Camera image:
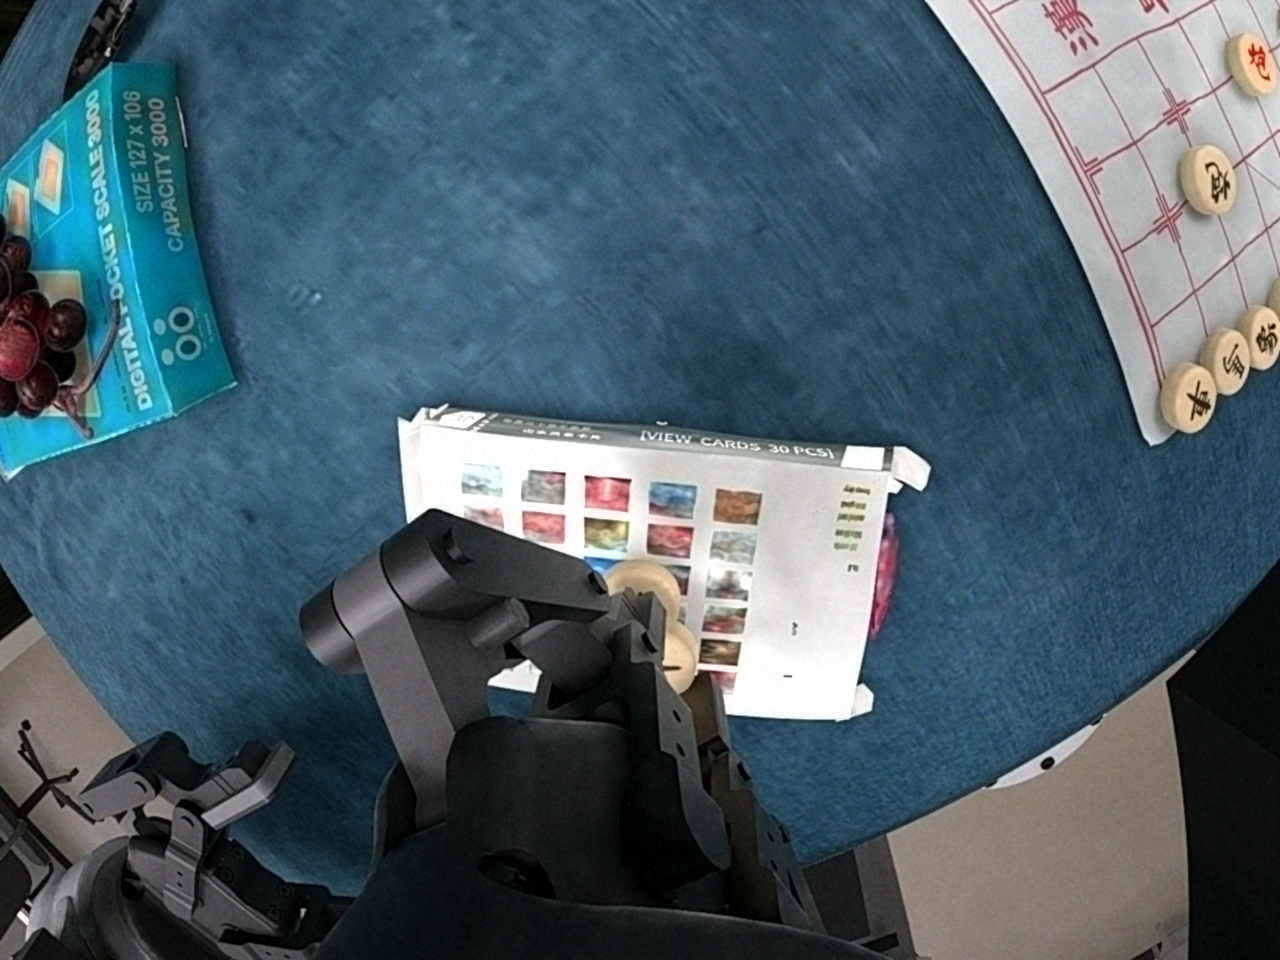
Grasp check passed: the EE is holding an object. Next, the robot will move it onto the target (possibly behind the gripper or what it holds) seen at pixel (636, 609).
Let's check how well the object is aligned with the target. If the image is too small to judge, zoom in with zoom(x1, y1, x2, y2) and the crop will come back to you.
zoom(510, 530, 750, 770)
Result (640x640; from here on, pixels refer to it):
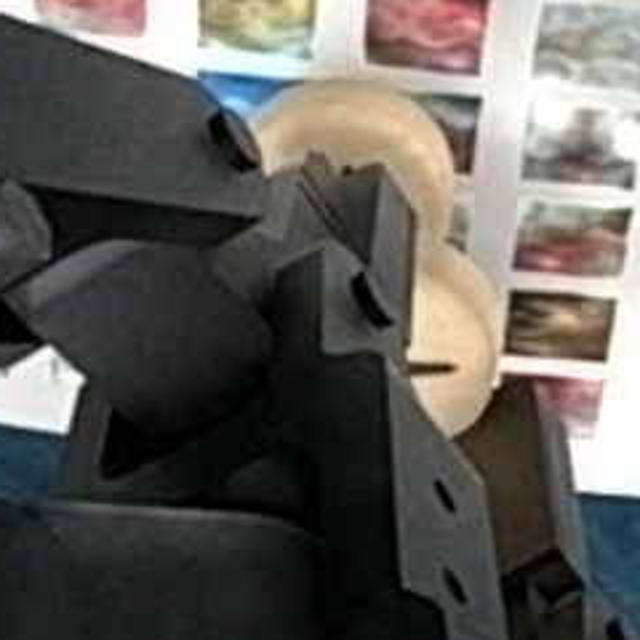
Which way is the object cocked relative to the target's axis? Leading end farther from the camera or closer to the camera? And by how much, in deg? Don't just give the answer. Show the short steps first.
If it were straight, the object would be seen about 37° from end-on
It's seen about 31° from end-on
Its rear end leans 37 - 31 = 6° closer to the camera, so its leading end points farther from the camera
Final answer: farther, 6°
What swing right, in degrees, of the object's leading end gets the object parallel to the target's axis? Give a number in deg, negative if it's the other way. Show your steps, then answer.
Leading end at (390, 320)
10 mm back along its center line: (373, 366)
If it were straight, that would be at (385, 376)
The difference has a component of 13.4 px left
At about 9.46 px/mm, that's 13.4 / 9.46 = 1.4 mm
Its rear end leans asin(1.4 / 10) = 8° that way, so its leading end points right
Final answer: -8
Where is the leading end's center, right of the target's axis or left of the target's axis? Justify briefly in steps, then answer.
Leading end at (390, 320), target at (338, 212)
Gap along the axis ≈ 6.6 mm
Pushed straight on, it lands at (393, 286)
Its miss has a component of 64.0 px right
Scale that way ≈ 8.85 px/mm
Offset = 64.0 / 8.85 = 7.2 mm
Final answer: right
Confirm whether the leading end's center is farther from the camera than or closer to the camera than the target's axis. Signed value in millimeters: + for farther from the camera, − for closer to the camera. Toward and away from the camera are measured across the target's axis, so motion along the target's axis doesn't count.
9.3
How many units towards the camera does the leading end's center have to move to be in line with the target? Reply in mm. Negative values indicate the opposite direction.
9.3
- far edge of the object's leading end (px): (377, 412)
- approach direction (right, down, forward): [0.08, -0.36, 0.93]
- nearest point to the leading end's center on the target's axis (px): (333, 245)
